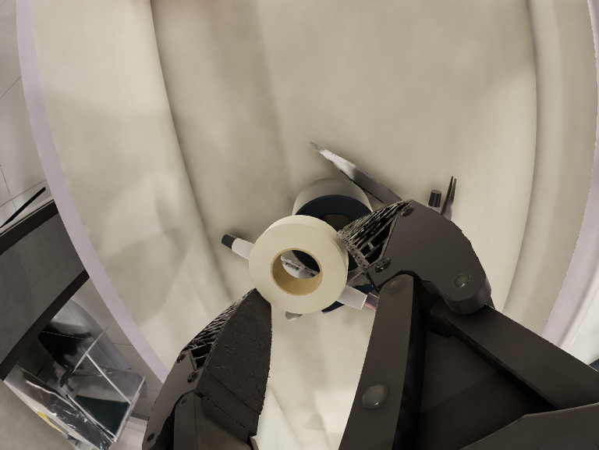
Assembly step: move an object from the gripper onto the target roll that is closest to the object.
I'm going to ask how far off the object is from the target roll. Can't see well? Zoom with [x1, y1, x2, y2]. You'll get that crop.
[190, 110, 450, 370]
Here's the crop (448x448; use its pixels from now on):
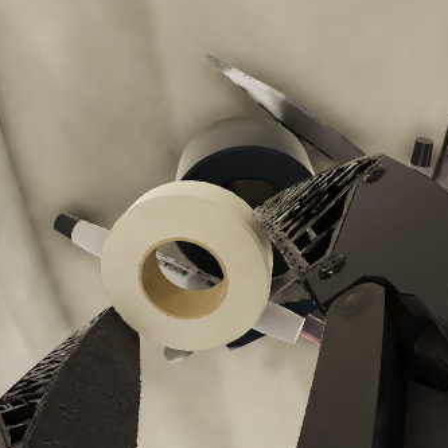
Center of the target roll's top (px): (247, 221)
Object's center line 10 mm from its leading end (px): (186, 270)
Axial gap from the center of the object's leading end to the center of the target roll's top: 24 mm
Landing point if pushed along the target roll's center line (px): (197, 218)
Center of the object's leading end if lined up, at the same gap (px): (250, 259)

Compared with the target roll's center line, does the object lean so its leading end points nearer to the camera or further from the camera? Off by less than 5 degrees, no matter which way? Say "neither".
Further

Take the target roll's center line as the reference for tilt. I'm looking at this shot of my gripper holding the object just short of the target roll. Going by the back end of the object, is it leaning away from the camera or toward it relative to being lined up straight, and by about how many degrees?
Toward the camera, 10°

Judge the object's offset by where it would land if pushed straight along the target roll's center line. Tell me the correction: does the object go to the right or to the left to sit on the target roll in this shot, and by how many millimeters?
To the right, 17 millimeters

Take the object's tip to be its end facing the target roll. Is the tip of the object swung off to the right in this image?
Yes.

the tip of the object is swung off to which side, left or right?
right

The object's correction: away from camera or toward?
Away from the camera.

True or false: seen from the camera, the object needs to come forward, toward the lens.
False
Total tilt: 12 degrees
